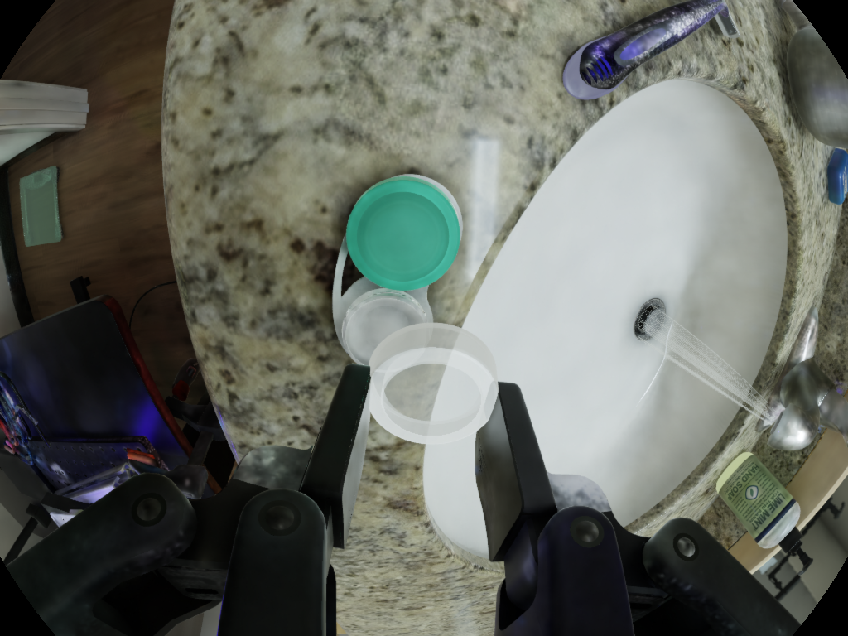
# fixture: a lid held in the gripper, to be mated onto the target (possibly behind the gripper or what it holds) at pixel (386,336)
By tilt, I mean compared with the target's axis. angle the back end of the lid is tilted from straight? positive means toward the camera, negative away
-2°

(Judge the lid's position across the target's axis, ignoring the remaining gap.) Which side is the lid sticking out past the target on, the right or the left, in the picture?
right

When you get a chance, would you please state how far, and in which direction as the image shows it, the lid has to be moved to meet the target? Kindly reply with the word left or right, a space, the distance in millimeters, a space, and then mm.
left 10.1 mm

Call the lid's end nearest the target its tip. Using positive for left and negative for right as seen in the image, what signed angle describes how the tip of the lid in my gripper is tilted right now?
-10°

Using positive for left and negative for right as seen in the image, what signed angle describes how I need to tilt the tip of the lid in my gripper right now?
10°
